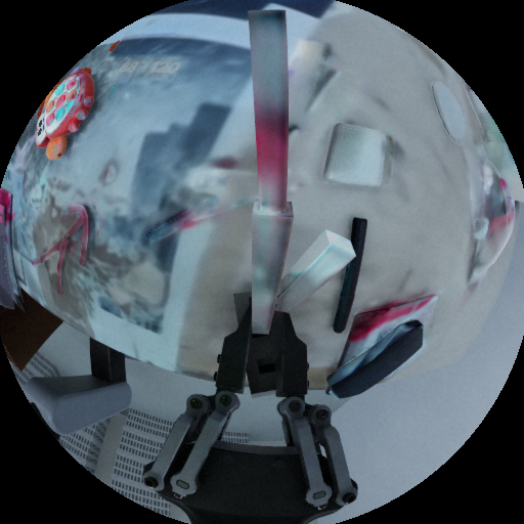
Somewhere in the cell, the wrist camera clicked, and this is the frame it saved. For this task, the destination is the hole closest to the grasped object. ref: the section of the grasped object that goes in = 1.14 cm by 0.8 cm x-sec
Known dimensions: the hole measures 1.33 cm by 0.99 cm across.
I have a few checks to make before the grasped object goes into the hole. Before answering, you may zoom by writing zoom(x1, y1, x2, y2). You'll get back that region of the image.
zoom(190, 250, 300, 360)
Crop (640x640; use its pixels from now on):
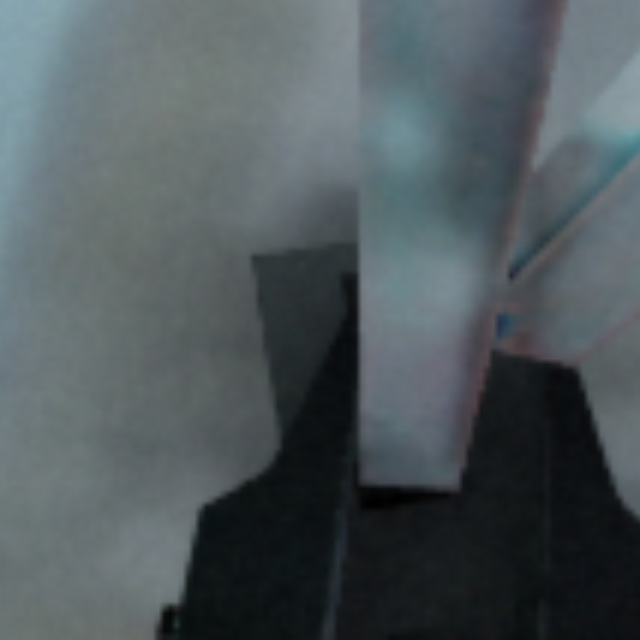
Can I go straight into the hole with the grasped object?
No. Swing the grasped object's rear end 5° away from the camera, pivoting on its leading end. Twist it 14° counterclockwise, as seen from its rear end. Then push it straight in.
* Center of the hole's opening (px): (409, 465)
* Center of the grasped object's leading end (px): (411, 455)
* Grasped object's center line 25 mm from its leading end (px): (415, 366)
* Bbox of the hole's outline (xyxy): [346, 419, 475, 512]
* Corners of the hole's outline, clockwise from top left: (346, 437), (455, 419), (475, 492), (361, 512)
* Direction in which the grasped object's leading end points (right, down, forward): [-0.02, 0.65, 0.76]
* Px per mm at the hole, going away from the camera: 7.6
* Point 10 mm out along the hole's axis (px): (412, 428)
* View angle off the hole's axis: 25°
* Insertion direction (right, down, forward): [-0.04, 0.71, 0.70]
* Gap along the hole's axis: 2 mm
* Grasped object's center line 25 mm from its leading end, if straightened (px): (419, 347)
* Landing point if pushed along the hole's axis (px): (410, 461)
